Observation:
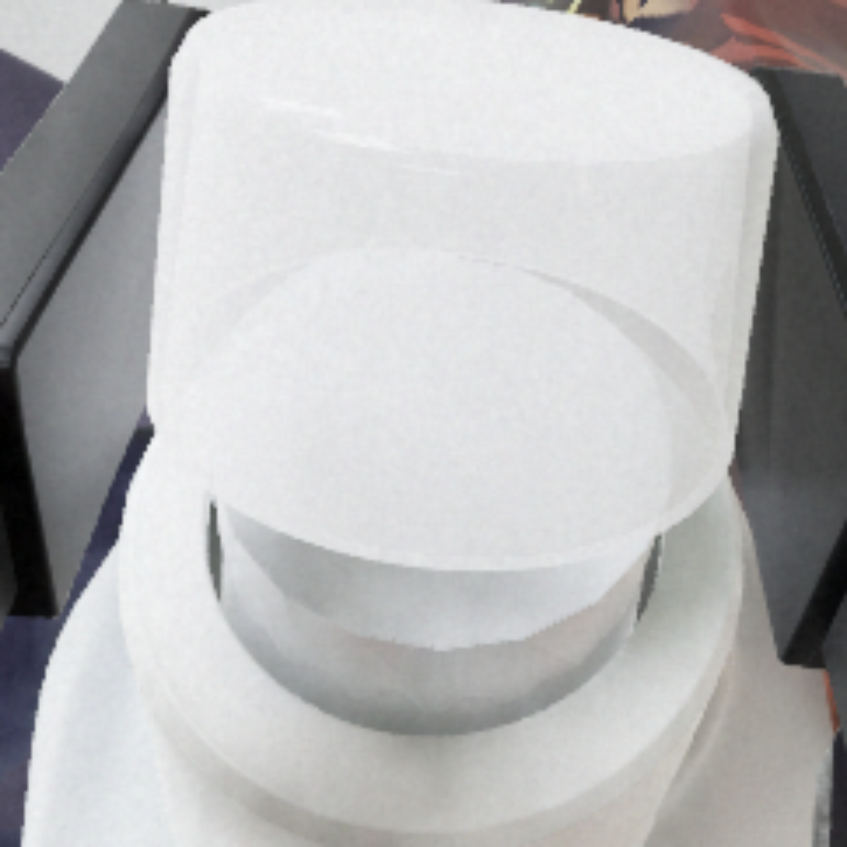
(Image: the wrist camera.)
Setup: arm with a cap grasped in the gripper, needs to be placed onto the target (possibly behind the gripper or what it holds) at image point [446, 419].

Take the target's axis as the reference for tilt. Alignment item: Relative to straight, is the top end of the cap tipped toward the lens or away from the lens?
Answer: The top end is tipped 21° away from the lens.
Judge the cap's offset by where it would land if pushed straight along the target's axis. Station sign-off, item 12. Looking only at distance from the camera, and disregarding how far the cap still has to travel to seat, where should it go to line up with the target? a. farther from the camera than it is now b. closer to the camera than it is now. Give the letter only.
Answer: a
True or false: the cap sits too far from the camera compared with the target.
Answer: False
